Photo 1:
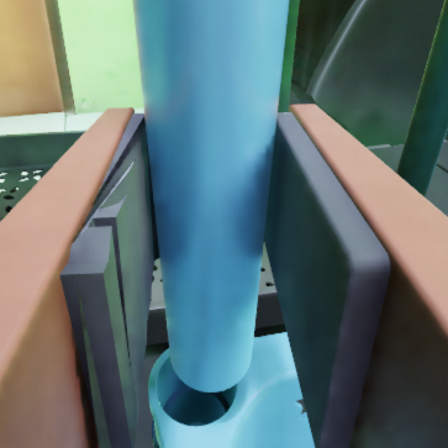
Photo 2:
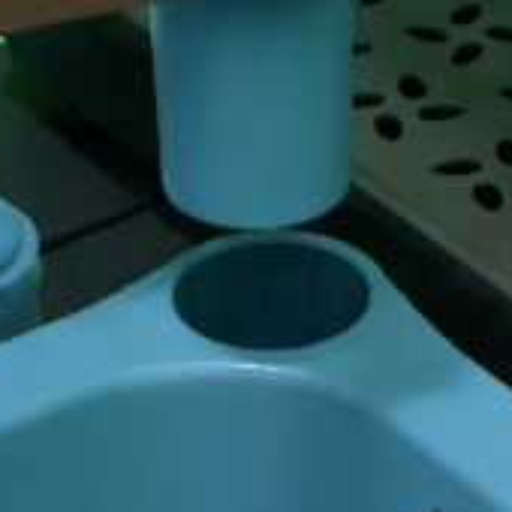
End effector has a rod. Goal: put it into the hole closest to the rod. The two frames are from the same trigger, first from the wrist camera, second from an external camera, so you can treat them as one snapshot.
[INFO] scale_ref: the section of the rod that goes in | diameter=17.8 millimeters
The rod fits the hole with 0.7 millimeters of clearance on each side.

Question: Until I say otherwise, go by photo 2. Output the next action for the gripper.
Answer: Shift the rod 0.11 cm right and 0.39 cm away from the camera. Then slide it straight in.
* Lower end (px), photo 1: x=210, y=354
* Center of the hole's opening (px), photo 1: x=196, y=381
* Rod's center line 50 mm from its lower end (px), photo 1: x=210, y=153
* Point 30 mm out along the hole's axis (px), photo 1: x=196, y=294
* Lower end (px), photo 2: x=257, y=188
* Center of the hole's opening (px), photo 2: x=271, y=291
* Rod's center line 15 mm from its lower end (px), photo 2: x=253, y=43
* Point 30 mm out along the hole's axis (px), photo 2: x=264, y=15
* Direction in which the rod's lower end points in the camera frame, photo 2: [0.01, 0.79, 0.61]
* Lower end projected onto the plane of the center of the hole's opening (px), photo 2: x=261, y=314
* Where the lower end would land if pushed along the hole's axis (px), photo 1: x=209, y=391
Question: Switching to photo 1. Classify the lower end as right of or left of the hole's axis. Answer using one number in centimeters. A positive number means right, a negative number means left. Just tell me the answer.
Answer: 0.32
